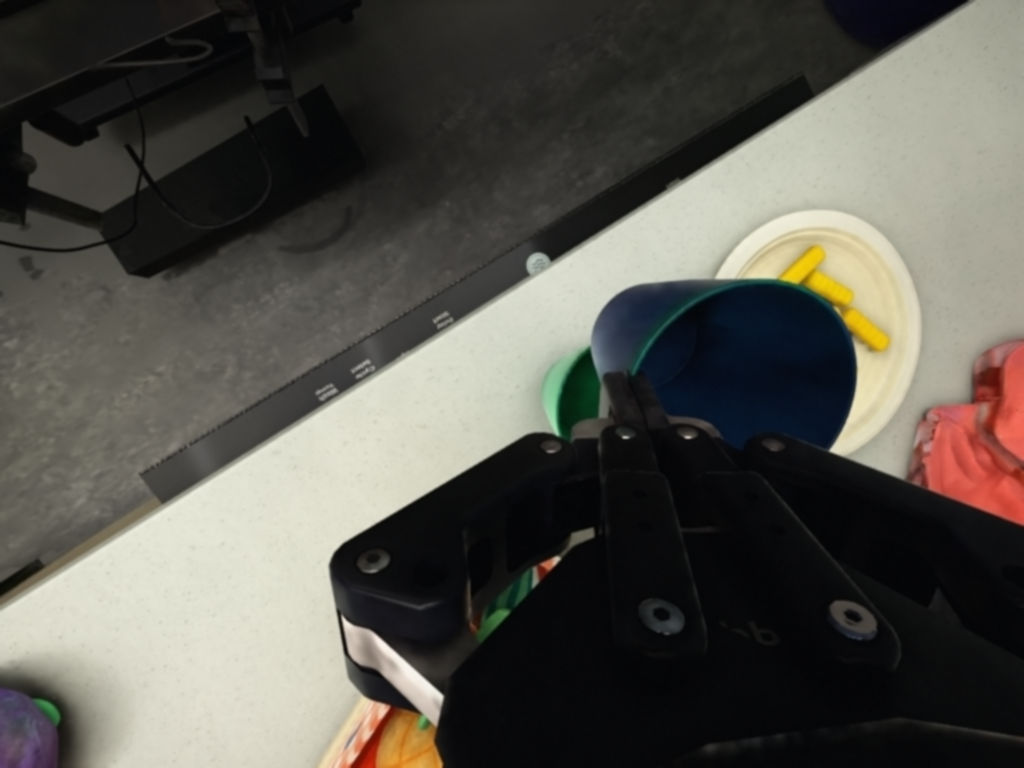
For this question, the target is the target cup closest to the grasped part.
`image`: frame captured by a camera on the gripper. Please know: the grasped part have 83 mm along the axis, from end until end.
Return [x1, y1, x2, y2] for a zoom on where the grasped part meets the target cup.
[370, 130, 850, 610]
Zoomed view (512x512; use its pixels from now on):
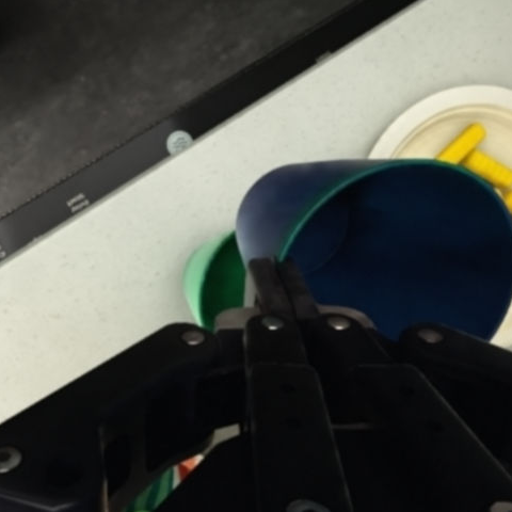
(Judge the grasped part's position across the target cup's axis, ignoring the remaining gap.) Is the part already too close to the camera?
Yes
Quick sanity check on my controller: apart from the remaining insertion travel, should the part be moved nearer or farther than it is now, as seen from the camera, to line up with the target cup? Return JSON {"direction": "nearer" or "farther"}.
{"direction": "farther"}
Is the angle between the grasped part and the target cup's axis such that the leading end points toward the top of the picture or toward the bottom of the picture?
up
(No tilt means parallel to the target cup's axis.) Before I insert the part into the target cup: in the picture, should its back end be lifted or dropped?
Lifted
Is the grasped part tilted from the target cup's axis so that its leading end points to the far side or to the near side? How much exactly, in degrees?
0 degrees
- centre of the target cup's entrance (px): (277,298)
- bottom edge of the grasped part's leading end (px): (274,277)
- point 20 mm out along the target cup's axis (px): (296,305)
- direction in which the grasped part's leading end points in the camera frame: [-0.14, -0.33, 0.93]
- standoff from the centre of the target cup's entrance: 22.9 mm
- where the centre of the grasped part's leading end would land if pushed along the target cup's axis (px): (271,221)
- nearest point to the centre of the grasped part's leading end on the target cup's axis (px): (298,306)
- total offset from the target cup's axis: 37.1 mm
